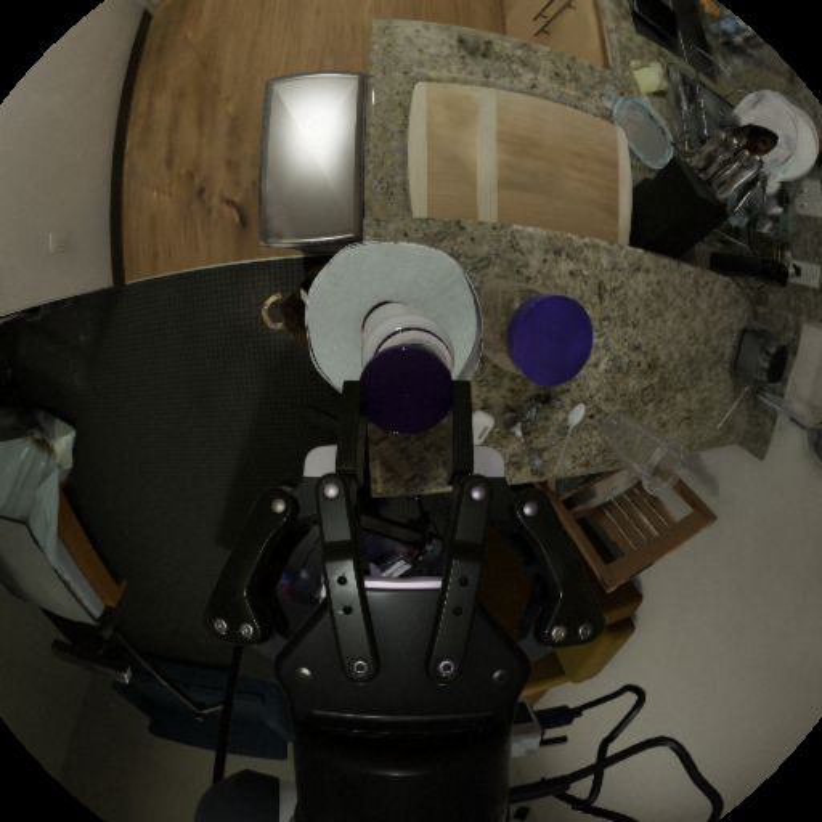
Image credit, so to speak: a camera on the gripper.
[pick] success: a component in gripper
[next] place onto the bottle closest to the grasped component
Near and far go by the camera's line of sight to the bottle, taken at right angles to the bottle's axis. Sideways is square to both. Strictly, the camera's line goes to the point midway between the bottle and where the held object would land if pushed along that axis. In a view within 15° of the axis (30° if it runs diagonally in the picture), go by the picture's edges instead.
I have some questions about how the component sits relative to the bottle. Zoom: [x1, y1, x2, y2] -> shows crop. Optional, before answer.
[290, 300, 460, 470]
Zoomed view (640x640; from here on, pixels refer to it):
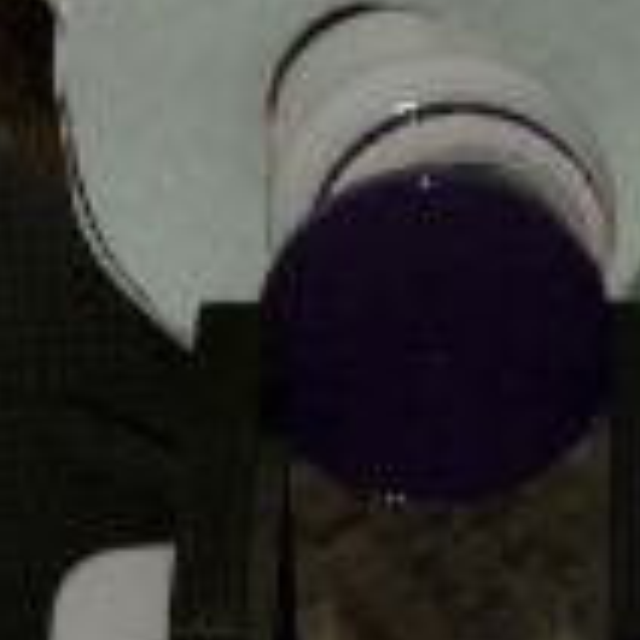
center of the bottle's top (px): [468, 275]
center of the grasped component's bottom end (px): [434, 334]
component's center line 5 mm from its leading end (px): [433, 353]
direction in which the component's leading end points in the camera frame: [-0.01, -0.46, 0.89]
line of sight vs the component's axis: 24.0°
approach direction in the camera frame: [-0.14, -0.40, 0.91]
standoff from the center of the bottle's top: 1.98 cm
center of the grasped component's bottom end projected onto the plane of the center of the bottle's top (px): [413, 277]
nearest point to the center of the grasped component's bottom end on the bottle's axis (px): [495, 330]
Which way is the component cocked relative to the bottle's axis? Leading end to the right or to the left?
right
